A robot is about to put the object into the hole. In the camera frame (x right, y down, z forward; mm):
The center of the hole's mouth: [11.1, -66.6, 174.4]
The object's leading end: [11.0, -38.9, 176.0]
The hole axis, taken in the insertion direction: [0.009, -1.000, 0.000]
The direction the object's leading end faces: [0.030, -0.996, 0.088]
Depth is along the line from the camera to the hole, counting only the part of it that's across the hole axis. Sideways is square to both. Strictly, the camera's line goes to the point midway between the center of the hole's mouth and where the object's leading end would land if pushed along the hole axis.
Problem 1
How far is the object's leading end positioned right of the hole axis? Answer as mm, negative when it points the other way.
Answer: 0.1
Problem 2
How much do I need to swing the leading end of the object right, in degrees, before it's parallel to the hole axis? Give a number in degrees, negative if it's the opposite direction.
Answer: -1
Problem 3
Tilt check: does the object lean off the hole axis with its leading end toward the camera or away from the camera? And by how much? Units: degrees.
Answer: Away, 5 deg
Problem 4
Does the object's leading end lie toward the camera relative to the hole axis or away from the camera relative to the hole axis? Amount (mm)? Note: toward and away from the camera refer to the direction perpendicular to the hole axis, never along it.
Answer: Away, 1.7 mm
